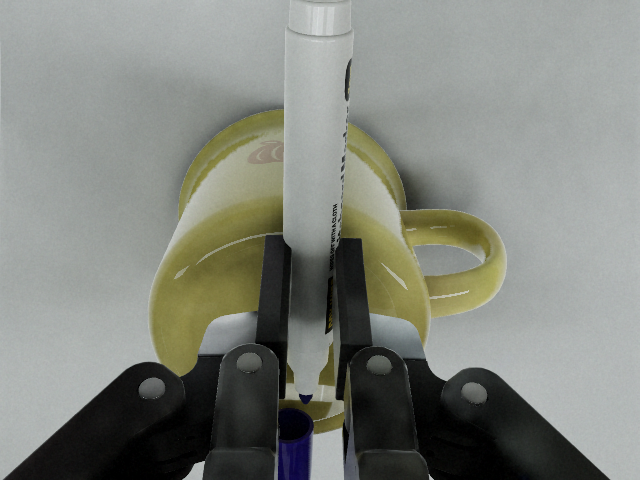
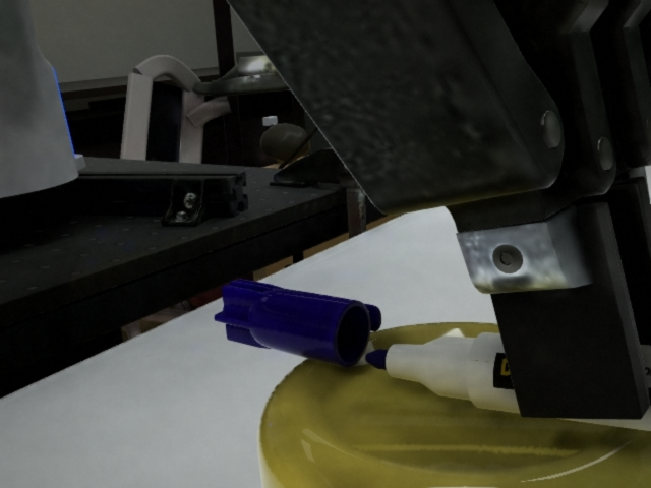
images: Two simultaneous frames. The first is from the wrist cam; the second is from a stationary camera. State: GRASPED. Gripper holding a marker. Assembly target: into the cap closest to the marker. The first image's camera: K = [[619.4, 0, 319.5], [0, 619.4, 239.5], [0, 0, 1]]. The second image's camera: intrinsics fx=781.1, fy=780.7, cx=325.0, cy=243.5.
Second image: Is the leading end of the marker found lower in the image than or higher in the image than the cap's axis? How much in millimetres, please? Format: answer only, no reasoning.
4.5 mm lower
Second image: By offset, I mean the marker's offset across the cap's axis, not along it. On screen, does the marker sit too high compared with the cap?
No
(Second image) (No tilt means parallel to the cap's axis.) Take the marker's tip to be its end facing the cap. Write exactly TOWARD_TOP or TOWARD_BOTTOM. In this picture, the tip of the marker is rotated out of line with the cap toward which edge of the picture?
TOWARD_BOTTOM
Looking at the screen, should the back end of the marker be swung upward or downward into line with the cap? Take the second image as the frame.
downward
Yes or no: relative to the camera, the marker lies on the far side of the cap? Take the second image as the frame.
No
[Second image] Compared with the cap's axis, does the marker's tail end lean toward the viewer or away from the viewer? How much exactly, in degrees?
3 degrees toward
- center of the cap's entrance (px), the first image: (288, 424)
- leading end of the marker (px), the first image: (305, 403)
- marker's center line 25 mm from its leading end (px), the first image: (307, 344)
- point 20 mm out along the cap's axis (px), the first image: (289, 374)
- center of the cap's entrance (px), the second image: (353, 334)
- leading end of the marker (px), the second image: (365, 357)
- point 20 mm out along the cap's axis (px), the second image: (429, 350)
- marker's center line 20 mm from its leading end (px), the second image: (445, 365)
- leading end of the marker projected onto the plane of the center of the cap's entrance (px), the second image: (341, 351)
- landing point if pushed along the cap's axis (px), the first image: (305, 419)
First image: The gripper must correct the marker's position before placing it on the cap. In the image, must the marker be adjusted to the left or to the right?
To the left
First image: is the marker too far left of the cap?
no
